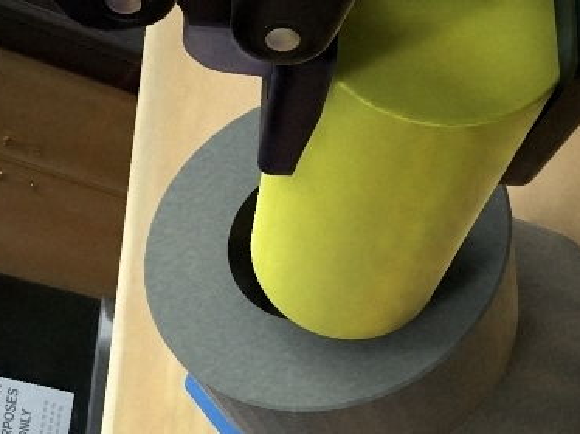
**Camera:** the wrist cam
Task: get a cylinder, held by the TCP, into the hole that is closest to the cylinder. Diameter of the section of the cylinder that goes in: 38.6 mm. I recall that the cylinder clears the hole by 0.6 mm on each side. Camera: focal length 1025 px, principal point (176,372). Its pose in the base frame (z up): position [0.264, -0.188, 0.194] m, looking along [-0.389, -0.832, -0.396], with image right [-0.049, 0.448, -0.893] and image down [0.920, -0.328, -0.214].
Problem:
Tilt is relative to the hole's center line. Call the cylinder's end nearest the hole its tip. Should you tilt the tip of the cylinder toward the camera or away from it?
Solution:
toward

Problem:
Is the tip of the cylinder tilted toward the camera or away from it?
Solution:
away

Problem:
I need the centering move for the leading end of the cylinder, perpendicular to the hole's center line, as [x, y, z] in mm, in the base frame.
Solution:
[-8.9, -5.2, 5.1]

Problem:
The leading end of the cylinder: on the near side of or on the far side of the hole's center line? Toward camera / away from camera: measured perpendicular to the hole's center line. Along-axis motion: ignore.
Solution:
Near side

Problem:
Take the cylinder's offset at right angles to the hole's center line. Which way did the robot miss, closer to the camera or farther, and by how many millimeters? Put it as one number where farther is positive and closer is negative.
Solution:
-10.7 mm

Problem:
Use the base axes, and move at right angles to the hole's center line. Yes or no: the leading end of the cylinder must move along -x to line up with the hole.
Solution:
Yes

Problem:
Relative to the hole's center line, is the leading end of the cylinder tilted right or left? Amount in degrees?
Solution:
Left, 18°

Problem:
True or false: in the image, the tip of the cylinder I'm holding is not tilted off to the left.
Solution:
False

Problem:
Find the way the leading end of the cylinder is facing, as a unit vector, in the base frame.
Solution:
[-0.05, -0.90, -0.43]

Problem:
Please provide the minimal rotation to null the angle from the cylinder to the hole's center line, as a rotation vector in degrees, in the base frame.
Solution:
[20, -2, 2]

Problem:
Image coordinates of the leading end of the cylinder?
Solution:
(345,251)

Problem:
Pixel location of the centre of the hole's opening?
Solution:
(316,236)

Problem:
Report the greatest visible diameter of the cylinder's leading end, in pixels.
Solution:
191 px

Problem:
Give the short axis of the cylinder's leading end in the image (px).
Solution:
169 px

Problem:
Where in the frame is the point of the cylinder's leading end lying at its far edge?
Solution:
(317,170)

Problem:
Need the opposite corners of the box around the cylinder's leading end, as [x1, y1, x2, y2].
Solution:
[251, 168, 439, 340]

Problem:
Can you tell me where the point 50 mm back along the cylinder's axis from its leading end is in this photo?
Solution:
(399,106)

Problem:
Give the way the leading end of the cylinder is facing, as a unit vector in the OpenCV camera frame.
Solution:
[-0.02, 0.34, 0.94]

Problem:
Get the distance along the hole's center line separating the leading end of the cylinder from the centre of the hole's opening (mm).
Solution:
7.7 mm

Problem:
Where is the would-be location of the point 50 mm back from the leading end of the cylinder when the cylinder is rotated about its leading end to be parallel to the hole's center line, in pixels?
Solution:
(288,99)

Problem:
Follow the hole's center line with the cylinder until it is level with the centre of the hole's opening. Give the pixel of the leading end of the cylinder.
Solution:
(351,269)

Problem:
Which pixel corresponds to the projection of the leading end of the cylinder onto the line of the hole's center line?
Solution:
(309,218)
